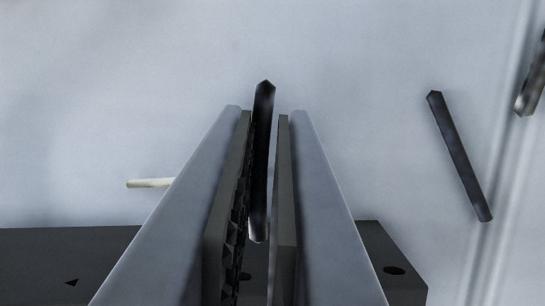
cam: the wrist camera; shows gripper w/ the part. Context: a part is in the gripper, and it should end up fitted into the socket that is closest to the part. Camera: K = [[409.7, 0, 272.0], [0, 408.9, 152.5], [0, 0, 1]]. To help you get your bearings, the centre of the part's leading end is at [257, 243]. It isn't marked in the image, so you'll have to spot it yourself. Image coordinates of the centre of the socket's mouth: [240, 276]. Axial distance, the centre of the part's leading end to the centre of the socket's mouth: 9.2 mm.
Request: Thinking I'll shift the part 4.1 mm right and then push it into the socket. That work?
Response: No. That move goes the wrong way. Shift the part 4.1 mm left. Then guide it straight in.
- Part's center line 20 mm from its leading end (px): [261, 167]
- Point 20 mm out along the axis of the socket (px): [241, 202]
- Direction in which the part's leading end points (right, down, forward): [-0.05, 0.94, 0.34]
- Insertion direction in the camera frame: [-0.03, 0.95, 0.30]
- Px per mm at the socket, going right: 4.0
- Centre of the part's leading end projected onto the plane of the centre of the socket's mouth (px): [256, 276]
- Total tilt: 2 deg
